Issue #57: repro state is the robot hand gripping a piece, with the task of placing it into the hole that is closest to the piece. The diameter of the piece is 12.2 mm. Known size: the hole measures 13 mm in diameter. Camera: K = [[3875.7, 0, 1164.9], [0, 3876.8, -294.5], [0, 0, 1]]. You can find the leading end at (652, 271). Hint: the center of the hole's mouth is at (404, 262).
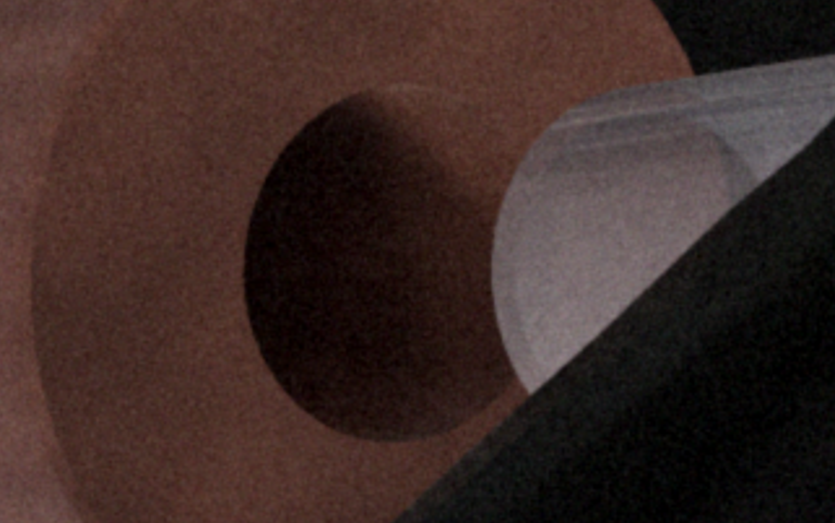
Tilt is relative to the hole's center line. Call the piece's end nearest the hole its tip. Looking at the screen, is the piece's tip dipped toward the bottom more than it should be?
Yes

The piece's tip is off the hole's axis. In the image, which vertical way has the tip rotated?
Down

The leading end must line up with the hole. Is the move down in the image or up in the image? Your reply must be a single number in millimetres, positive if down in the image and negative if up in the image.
0.1

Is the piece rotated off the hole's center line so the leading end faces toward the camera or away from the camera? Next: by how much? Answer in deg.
Away, 1 degree

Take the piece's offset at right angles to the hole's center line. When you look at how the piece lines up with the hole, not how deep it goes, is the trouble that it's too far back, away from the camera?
No

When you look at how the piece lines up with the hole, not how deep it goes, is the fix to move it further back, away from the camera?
Yes

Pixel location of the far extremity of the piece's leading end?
(804, 278)

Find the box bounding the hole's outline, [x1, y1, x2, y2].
[244, 84, 554, 443]

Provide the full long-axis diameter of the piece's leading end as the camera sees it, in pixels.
376 px

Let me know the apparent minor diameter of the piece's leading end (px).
311 px

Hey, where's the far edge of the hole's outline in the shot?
(555, 269)

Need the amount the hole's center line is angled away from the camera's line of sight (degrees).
31 degrees

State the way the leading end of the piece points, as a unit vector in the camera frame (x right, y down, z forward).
[-0.66, 0.16, 0.74]

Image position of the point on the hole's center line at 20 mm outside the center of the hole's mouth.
(718, 276)

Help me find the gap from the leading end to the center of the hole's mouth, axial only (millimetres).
19.0 mm

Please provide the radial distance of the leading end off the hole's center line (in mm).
1.9 mm
